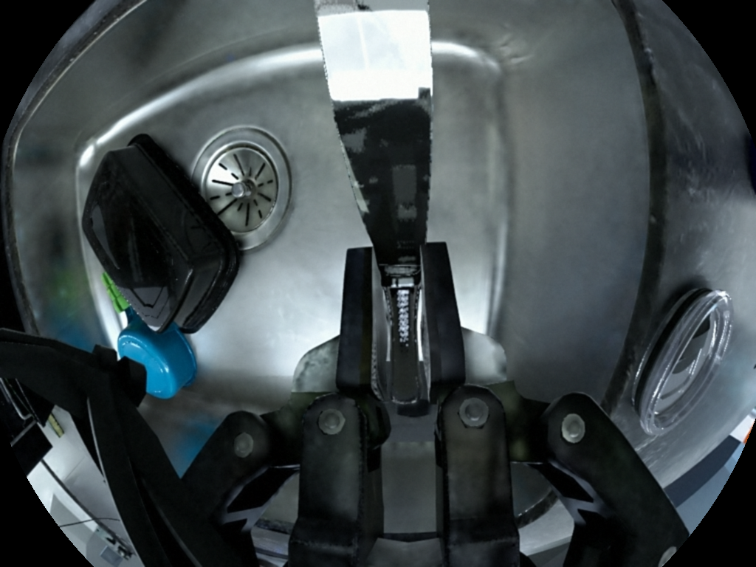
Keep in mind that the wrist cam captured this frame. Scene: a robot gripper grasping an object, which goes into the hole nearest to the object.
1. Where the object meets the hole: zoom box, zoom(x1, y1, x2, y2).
zoom(340, 330, 460, 450)
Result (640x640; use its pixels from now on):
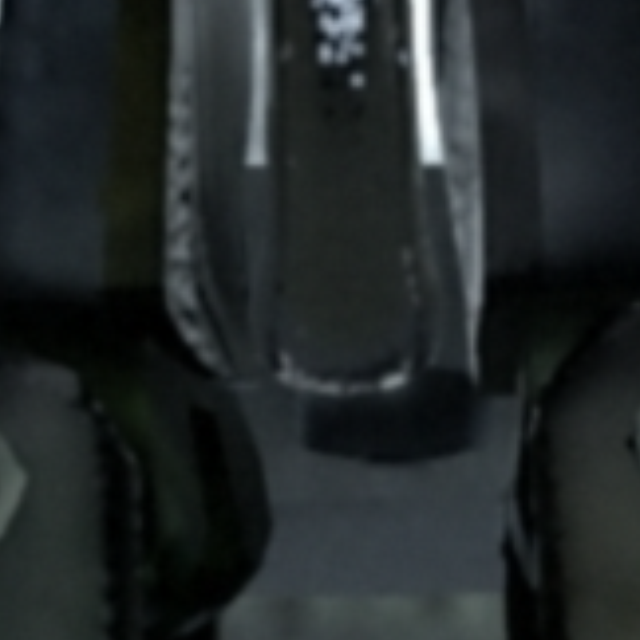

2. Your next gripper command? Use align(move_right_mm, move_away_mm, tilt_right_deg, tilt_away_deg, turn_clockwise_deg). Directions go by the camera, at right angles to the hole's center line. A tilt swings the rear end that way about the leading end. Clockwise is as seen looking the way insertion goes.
align(6.3, -3.1, 1, 2, 0)

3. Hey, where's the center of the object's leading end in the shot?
(348,364)

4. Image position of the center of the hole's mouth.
(396,413)

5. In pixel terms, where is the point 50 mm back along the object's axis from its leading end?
(345,189)

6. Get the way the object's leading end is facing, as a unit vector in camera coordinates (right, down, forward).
[0.09, 0.67, 0.74]

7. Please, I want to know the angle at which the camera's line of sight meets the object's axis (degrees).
18.2°

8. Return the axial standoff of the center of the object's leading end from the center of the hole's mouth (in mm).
7.3 mm

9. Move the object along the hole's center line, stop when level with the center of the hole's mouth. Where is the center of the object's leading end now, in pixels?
(346,385)
